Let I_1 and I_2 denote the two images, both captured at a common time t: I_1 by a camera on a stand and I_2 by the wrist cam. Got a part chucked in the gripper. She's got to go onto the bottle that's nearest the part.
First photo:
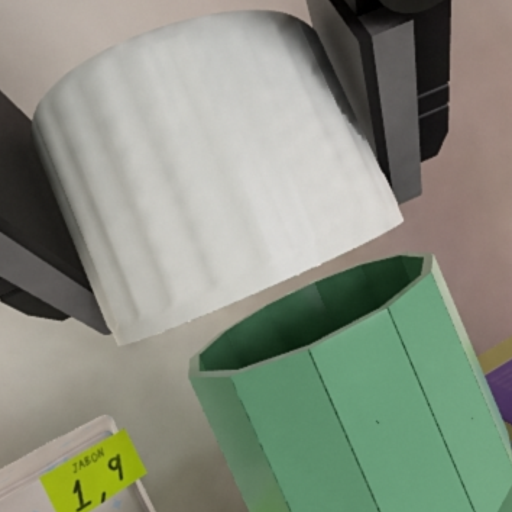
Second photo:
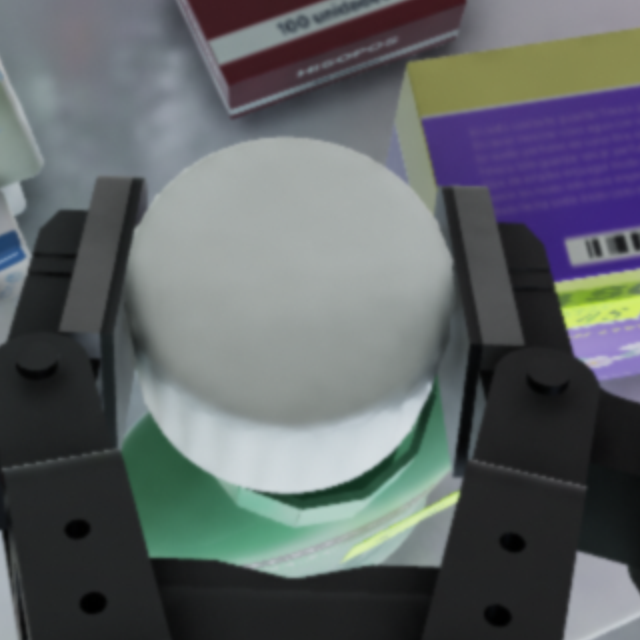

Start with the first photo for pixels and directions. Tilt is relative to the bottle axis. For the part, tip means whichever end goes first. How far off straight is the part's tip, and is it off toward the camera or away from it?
5°, toward the camera
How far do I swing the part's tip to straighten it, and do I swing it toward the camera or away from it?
5°, away from the camera
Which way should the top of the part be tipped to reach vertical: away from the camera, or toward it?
toward
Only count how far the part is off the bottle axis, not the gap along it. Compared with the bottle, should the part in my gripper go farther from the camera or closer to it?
It should go closer to the camera.
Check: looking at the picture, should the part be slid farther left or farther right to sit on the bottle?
Farther right
